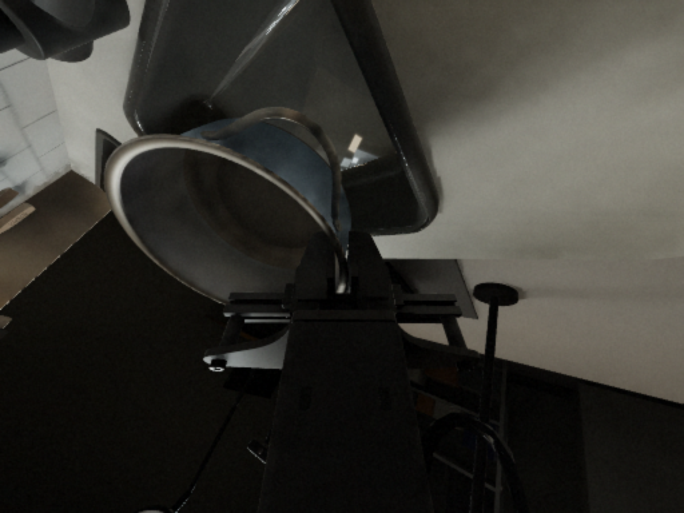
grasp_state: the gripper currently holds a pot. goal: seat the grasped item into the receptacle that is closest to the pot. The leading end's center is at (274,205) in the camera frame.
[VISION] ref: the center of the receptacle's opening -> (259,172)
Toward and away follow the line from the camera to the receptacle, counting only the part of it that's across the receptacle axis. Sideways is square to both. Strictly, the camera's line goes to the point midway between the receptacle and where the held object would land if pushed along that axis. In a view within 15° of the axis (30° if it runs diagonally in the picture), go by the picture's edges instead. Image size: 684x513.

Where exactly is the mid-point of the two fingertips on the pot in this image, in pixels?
(341,244)

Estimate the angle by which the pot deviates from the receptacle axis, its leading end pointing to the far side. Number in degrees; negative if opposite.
19

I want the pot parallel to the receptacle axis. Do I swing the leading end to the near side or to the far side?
Near side

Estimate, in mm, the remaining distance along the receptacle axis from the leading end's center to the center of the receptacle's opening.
29.5 mm

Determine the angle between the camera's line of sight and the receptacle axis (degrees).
58

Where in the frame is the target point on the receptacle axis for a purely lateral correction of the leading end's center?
(237,197)

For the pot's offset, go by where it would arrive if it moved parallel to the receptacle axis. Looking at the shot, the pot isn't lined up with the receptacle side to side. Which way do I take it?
Left

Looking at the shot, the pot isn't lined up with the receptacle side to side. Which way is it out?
Right

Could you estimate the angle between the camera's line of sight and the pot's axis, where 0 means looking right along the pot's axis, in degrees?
43

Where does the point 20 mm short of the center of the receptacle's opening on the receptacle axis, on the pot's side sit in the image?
(245,189)

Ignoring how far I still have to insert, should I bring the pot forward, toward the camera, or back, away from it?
I should bring it back.

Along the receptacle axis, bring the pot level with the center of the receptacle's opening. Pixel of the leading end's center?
(294,177)

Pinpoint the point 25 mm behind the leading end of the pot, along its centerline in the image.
(258,228)
